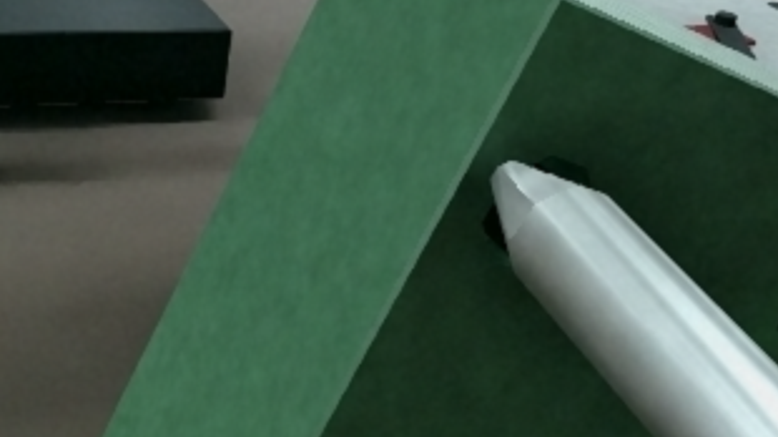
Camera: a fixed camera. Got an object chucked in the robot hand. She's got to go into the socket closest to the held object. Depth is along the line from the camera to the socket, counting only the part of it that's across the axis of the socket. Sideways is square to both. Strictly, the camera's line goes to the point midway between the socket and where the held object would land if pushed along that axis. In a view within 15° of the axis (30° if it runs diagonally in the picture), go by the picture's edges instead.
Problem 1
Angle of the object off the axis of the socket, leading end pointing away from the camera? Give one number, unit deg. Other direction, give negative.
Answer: -4
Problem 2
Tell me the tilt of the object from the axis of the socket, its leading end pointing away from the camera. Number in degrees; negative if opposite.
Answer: -4
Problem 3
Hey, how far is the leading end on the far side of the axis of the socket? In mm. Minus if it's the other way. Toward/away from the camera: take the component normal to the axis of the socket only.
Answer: -6.2
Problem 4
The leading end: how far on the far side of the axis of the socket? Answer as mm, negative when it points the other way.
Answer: -6.2
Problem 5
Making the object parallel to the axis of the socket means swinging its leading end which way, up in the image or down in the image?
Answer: down
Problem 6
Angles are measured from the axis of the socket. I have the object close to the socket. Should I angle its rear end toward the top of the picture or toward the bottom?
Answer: Top
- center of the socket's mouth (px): (539, 214)
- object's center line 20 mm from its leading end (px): (683, 367)
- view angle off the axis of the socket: 46°
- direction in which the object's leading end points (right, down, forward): [-0.37, -0.57, 0.73]
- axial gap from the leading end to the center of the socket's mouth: 1.2 mm
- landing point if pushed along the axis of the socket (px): (495, 166)
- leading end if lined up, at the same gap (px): (548, 222)
